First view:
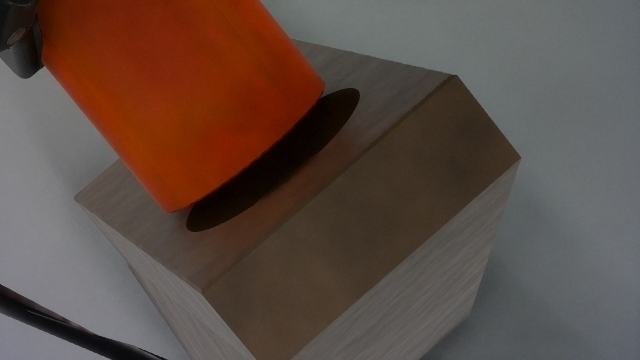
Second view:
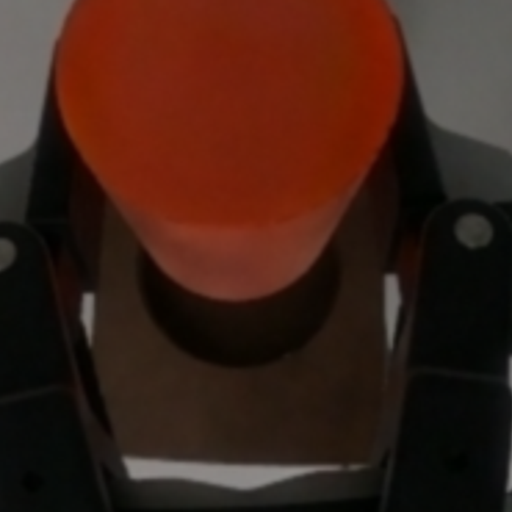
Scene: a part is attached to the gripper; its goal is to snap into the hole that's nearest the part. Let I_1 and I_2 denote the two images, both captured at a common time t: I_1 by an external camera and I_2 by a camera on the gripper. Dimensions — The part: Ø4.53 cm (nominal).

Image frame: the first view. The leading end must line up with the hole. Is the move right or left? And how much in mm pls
3.0 mm right
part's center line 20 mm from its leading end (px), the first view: (188, 77)
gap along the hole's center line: 2.6 mm
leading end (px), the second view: (234, 202)
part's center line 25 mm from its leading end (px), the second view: (233, 173)
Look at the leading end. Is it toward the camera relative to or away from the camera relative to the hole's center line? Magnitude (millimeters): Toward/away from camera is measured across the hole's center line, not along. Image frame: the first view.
14.2 mm away
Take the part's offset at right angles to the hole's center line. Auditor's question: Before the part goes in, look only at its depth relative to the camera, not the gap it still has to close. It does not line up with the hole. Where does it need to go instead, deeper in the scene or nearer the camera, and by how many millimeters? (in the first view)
Nearer the camera, 14.2 mm
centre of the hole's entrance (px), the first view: (272, 159)
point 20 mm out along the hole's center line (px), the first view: (214, 87)
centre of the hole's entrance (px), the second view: (238, 266)
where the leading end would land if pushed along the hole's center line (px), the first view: (252, 156)
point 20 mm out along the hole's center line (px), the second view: (236, 256)
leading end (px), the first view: (245, 147)
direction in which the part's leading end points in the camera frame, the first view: [0.61, 0.77, 0.19]
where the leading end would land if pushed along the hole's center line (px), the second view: (235, 204)
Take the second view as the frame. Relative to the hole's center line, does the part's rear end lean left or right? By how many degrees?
1 deg right
